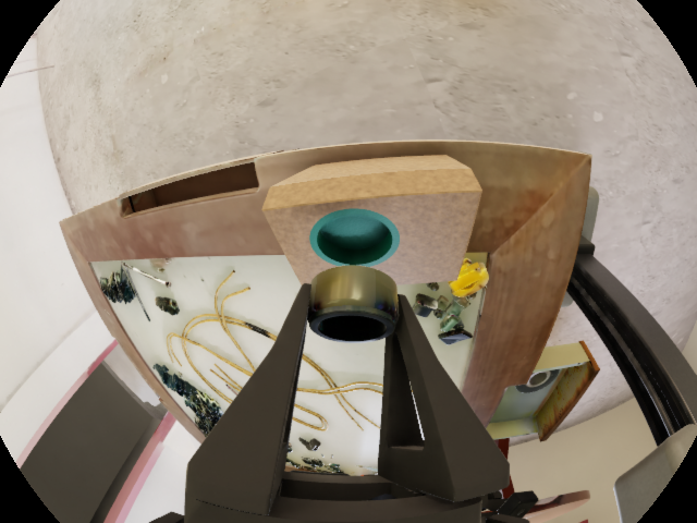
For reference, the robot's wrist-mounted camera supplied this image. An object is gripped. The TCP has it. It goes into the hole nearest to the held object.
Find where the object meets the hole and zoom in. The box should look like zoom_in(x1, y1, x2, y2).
zoom_in(280, 160, 500, 380)
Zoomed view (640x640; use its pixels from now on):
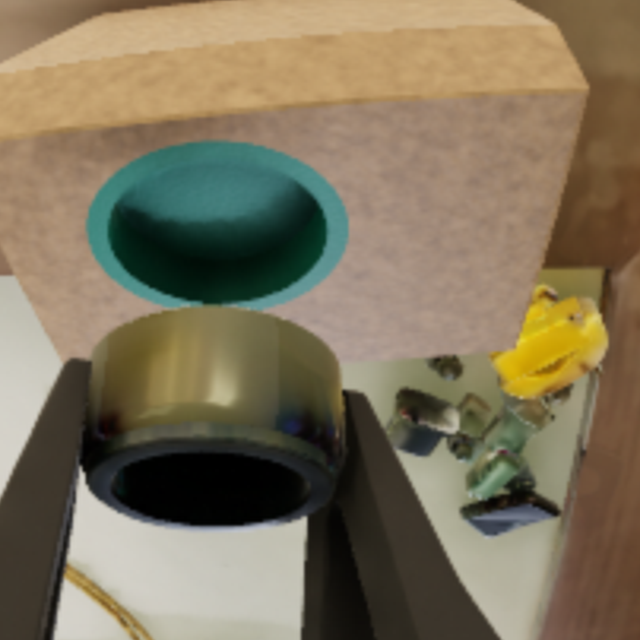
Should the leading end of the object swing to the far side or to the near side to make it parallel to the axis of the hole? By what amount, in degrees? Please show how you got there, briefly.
If it were straight, the object would be seen about 59° from end-on
It's seen about 59° from end-on
Its back end leans 59 - 59 = 0°
So: 0°
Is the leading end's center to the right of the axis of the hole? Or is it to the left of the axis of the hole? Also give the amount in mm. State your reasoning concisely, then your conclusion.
Leading end at (214, 374), hole at (217, 238)
Gap along the axis ≈ 29.9 mm
Pushed straight in, it lands at (216, 216)
Its miss has a component of 1.6 px left
Scale that way ≈ 6.04 px/mm
Offset = 1.6 / 6.04 = 0.3 mm
So: 0.3 mm left
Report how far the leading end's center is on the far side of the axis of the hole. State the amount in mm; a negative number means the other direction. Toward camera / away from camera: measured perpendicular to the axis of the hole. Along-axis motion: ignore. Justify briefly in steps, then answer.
Leading end at (214, 374), hole at (217, 238)
Gap along the axis ≈ 29.9 mm
Pushed straight in, it lands at (216, 216)
Its miss has a component of 22.2 px to the near side
Scale that way ≈ 4.02 px/mm
Offset = 22.2 / 4.02 = 5.5 mm
So: -5.5
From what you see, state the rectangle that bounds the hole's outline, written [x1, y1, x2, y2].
[107, 158, 327, 303]
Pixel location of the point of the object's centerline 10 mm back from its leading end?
(211, 438)
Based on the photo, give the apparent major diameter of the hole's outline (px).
220
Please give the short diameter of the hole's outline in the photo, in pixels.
145
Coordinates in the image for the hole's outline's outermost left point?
(108, 237)
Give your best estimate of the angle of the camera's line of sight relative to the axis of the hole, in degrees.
49
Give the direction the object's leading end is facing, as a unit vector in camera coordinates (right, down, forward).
[0.04, -0.80, 0.59]
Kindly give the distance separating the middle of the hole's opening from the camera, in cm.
13.1 cm
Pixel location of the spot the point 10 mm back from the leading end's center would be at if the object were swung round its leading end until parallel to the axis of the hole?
(213, 438)
